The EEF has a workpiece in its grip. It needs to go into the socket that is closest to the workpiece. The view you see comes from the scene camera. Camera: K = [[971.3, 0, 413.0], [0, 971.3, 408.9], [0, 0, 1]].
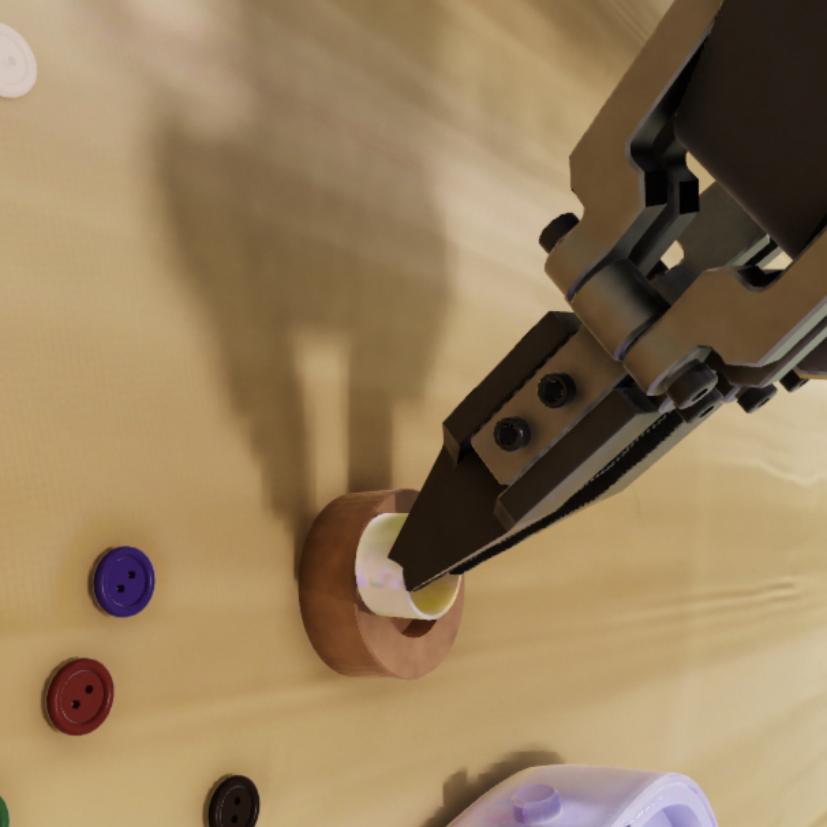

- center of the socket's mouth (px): (414, 582)
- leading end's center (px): (387, 564)
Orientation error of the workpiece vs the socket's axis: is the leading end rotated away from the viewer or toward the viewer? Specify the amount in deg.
0.0°
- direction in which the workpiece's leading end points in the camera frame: [-0.81, 0.05, 0.58]
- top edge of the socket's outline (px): (413, 528)
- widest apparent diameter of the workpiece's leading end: 103 px
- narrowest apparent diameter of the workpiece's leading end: 61 px
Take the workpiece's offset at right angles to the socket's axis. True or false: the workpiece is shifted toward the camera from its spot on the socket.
True
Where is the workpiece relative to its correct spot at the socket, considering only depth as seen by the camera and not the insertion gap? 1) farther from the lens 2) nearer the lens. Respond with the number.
2
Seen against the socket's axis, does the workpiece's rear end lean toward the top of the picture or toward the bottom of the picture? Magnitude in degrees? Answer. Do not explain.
3.8° down
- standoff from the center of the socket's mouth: 3 mm
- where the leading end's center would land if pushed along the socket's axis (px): (373, 564)
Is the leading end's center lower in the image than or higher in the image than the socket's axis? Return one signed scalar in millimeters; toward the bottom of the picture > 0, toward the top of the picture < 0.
-4
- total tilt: 3.8°
